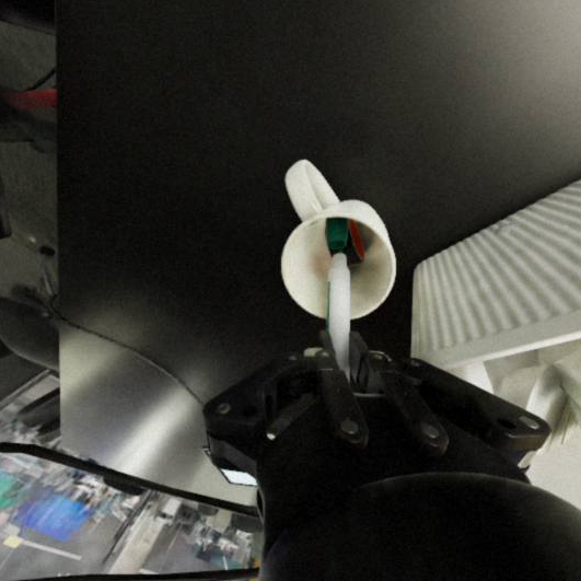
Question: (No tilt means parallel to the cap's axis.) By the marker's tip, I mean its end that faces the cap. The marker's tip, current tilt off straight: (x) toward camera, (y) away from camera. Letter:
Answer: y

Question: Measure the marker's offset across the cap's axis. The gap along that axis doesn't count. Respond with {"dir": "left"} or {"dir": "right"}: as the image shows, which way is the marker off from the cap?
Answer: {"dir": "right"}

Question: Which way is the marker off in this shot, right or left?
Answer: It's off to the right.
